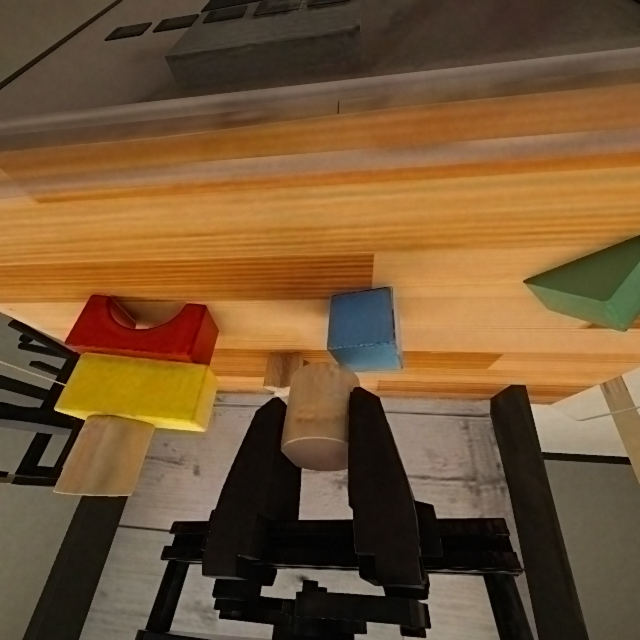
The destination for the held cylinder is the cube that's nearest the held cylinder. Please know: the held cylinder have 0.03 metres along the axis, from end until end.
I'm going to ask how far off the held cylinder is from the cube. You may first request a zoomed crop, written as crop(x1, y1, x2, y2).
crop(210, 250, 460, 500)
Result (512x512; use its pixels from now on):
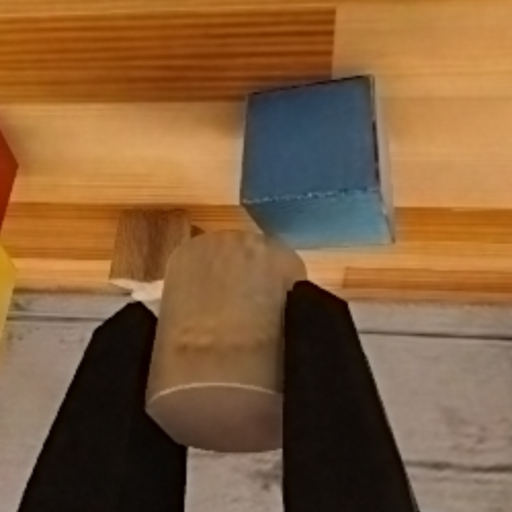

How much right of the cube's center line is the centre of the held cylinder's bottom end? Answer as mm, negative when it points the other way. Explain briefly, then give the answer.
Leading end at (236, 272), cube at (322, 225)
Gap along the axis ≈ 12.2 mm
Pushed straight on, it lands at (239, 217)
Its miss has a component of 82.4 px left
Scale that way ≈ 4.58 px/mm
Offset = 82.4 / 4.58 = 18.0 mm
=> -18.0

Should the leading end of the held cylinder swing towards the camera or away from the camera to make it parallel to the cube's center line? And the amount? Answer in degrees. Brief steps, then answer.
If it were straight, the held cylinder would be seen about 72° from end-on
It's seen about 56° from end-on
Its back end leans 72 - 56 = 16° towards the camera, so its leading end points away from the camera
=> Towards, 16°

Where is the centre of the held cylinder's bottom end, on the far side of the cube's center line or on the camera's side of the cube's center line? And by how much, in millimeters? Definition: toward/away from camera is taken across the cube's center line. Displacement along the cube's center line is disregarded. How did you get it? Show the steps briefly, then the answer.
Leading end at (236, 272), cube at (322, 225)
Gap along the axis ≈ 12.2 mm
Pushed straight on, it lands at (239, 217)
Its miss has a component of 5.2 px towards the camera
Scale that way ≈ 1.77 px/mm
Offset = 5.2 / 1.77 = 2.9 mm
=> Camera's side, 2.9 mm

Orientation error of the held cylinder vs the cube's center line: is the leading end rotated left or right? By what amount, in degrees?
Left, 1°
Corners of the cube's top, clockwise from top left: (236, 203), (381, 190), (398, 246), (276, 253)
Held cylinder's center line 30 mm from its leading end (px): (227, 420)
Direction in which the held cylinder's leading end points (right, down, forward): [0.06, -0.68, 0.73]
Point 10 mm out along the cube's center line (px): (322, 270)
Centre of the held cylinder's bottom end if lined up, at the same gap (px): (322, 280)
